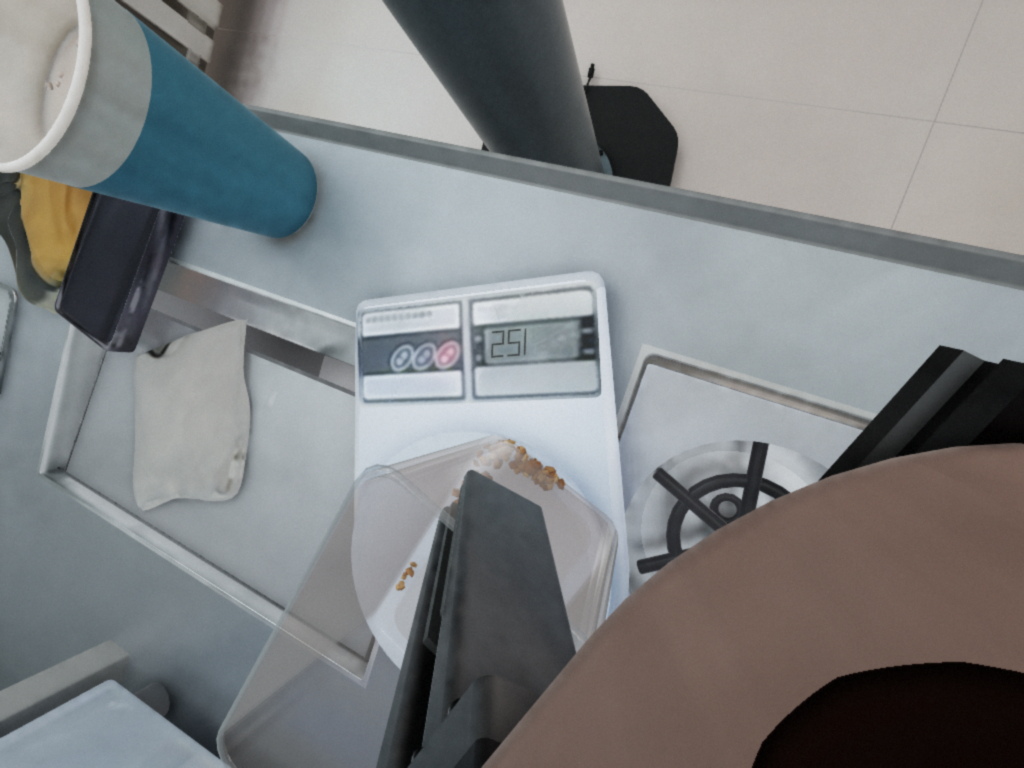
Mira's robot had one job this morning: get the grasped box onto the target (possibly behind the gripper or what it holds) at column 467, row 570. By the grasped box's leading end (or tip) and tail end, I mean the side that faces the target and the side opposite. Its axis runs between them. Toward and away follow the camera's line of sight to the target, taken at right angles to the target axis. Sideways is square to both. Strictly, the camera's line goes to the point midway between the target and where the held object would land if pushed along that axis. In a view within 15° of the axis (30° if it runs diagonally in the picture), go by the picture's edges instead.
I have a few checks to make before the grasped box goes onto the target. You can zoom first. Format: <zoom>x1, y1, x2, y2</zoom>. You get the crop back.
<zoom>190, 258, 700, 768</zoom>
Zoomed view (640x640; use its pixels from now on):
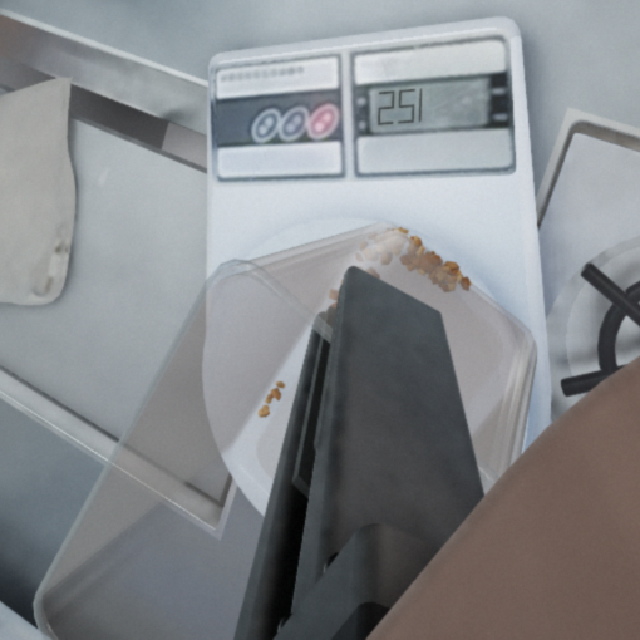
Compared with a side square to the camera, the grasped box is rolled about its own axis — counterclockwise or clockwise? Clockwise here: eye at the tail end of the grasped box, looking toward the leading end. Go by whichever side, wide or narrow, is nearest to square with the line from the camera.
Counterclockwise
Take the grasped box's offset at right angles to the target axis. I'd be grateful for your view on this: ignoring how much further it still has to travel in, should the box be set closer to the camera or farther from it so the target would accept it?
farther
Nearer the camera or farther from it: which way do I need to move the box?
Farther from it.
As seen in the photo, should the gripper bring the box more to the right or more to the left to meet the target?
It should bring it more to the left.
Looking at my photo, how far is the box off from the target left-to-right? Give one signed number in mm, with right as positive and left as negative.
+9 mm
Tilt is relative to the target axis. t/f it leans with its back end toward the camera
false
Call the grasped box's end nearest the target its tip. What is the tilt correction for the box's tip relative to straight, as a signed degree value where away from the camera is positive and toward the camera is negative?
+6°
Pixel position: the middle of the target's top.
(347, 392)
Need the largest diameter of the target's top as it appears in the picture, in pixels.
365
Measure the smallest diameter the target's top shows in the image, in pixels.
311
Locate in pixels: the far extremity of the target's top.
(247, 501)
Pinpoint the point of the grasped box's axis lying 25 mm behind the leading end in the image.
(336, 441)
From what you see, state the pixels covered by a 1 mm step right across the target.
2.6
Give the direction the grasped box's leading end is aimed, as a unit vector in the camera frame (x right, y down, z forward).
[0.37, -0.09, 0.93]
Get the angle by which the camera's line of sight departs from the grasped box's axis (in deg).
38
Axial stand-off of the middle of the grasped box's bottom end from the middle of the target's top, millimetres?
15 mm
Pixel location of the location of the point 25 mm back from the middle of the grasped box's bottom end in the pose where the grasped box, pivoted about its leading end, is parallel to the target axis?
(340, 435)
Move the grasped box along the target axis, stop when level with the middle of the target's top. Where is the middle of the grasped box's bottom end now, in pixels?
(382, 387)
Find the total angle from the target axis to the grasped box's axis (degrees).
6
